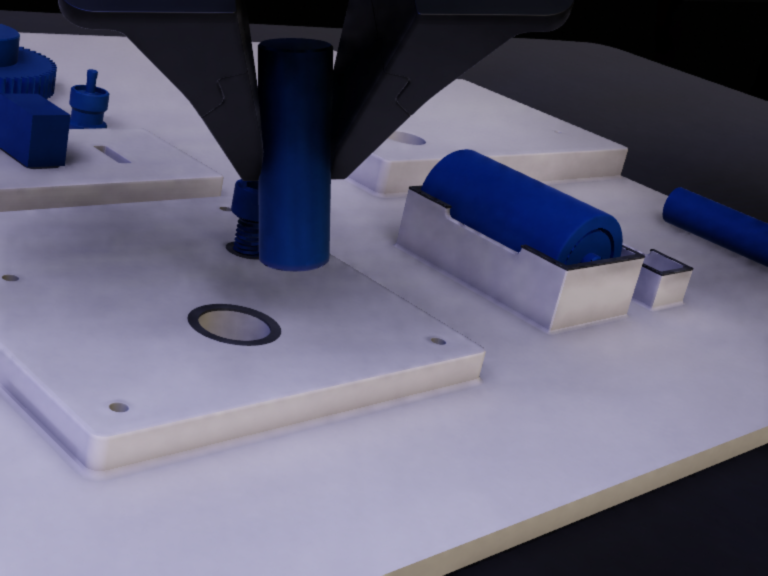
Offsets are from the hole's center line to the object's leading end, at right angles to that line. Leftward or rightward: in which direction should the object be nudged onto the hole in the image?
Leftward
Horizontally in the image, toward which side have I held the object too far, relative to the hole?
The right.
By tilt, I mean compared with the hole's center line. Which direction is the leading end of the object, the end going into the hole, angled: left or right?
right
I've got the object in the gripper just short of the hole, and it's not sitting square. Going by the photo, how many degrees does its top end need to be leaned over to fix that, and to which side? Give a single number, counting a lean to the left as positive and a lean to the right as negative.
-10°
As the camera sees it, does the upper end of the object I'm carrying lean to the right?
No
